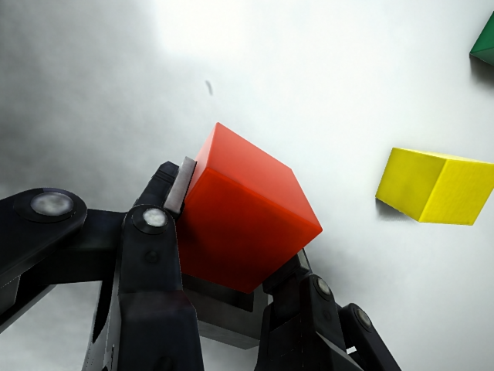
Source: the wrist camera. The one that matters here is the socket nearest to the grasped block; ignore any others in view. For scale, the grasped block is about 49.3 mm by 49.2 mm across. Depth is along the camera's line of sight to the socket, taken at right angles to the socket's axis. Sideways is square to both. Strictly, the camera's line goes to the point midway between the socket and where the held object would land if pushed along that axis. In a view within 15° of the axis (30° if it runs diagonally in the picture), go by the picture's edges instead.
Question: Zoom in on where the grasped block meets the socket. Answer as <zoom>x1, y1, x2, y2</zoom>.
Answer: <zoom>60, 70, 340, 350</zoom>
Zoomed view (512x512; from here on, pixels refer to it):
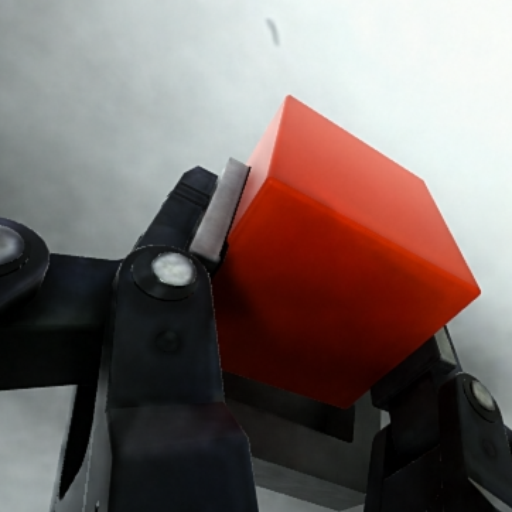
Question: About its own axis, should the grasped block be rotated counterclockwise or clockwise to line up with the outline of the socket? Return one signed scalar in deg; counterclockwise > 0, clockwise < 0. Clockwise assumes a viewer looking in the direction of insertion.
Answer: -4.9
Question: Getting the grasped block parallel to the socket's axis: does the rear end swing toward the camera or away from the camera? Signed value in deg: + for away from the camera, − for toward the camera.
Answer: -9.7
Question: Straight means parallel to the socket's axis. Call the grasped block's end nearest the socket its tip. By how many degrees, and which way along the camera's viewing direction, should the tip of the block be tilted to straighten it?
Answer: 9.7° away from the camera
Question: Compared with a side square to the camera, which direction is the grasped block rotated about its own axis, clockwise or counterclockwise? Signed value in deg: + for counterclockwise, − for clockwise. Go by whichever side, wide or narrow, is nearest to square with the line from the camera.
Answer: 23.2
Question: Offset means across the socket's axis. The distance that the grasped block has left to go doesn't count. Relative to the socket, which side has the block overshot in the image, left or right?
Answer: Left
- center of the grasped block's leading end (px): [271, 305]
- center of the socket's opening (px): [292, 329]
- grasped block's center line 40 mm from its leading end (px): [350, 207]
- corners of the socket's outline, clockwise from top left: [243, 238], [363, 298], [352, 444], [178, 379]
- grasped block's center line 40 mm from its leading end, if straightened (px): [345, 221]
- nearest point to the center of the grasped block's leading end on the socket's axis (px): [303, 318]
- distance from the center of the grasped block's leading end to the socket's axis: 10.6 mm
